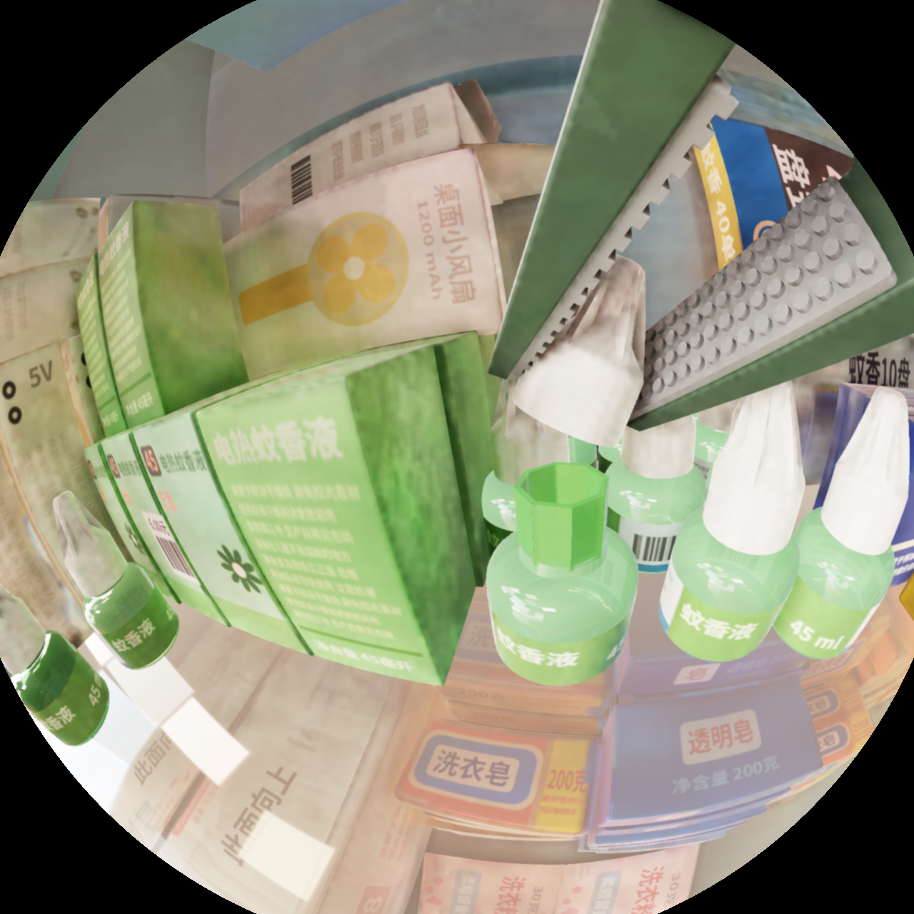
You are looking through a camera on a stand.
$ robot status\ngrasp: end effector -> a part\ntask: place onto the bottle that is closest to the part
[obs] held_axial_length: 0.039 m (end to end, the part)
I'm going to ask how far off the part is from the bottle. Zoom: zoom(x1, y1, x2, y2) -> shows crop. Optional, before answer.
zoom(430, 240, 780, 590)
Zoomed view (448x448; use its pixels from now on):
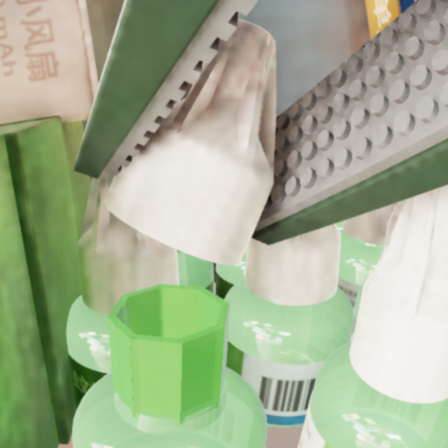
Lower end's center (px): [173, 230]
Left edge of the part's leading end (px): [104, 201]
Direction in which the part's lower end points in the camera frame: [-0.30, 0.86, 0.41]
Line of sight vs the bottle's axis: 61.6°
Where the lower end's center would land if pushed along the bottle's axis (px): [175, 285]
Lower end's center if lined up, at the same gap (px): [167, 249]

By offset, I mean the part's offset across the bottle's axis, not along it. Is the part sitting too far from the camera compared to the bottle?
Yes

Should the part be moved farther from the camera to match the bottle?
No

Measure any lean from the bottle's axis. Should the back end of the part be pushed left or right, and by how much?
Left, 26.2°

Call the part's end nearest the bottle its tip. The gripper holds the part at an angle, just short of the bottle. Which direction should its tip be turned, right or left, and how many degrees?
Right, 26.2 degrees

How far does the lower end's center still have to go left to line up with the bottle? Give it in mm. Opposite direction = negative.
+1.1

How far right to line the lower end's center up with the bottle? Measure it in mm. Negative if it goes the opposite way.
-1.1
